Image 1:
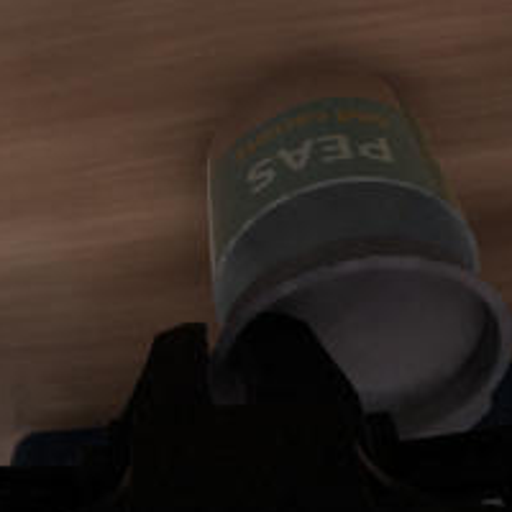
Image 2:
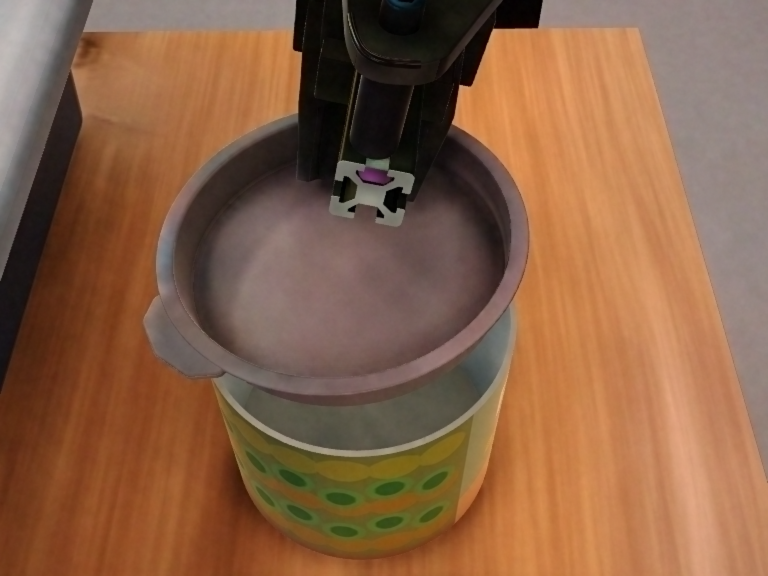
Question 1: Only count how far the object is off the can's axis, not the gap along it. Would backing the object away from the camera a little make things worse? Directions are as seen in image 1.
Yes

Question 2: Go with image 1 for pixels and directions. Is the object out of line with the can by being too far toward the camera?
No

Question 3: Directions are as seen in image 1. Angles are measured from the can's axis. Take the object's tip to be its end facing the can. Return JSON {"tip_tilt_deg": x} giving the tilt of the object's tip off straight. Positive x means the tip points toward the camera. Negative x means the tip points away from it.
{"tip_tilt_deg": 4}

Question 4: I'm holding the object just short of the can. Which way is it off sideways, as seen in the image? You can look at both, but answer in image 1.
Left.

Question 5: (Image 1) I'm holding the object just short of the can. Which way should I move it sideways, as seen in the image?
Right.
